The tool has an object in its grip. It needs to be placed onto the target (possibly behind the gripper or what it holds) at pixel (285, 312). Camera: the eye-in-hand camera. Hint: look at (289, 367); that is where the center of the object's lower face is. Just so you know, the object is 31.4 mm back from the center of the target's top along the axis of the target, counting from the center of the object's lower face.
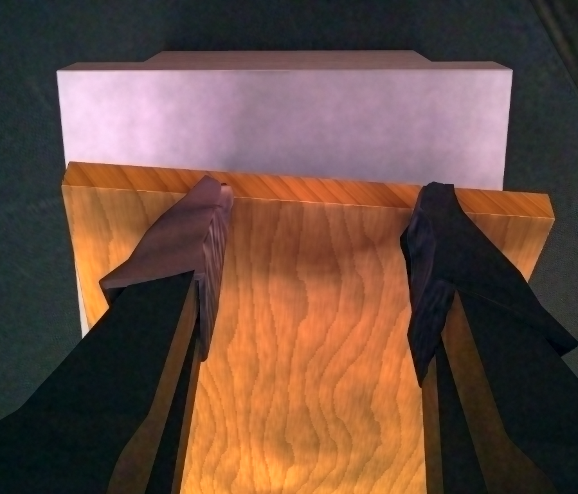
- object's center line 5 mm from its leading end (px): (288, 384)
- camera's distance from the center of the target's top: 22.3 cm
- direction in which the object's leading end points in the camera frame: [0.03, -0.72, 0.69]
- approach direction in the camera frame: [0.00, -0.32, 0.95]
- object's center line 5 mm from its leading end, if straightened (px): (289, 377)
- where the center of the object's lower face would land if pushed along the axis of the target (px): (289, 315)
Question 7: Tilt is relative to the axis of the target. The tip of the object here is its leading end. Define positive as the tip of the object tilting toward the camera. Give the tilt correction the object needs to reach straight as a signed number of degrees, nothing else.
-28
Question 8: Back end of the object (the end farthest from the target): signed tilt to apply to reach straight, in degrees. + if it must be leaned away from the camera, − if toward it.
-28°
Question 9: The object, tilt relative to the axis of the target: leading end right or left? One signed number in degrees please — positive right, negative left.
1
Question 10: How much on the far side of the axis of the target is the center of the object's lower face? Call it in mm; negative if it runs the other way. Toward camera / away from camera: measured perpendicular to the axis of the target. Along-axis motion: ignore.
0.7
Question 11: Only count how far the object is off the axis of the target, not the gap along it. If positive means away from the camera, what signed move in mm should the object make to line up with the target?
-0.7 mm
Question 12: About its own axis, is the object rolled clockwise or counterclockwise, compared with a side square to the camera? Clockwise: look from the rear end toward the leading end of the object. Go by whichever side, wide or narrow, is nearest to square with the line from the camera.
clockwise
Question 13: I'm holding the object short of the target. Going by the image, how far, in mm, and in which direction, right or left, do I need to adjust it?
1.1 mm, left
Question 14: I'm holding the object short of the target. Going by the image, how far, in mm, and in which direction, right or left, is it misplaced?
1.1 mm, right
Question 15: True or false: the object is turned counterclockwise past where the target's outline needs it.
False
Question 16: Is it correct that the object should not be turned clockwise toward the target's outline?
Yes
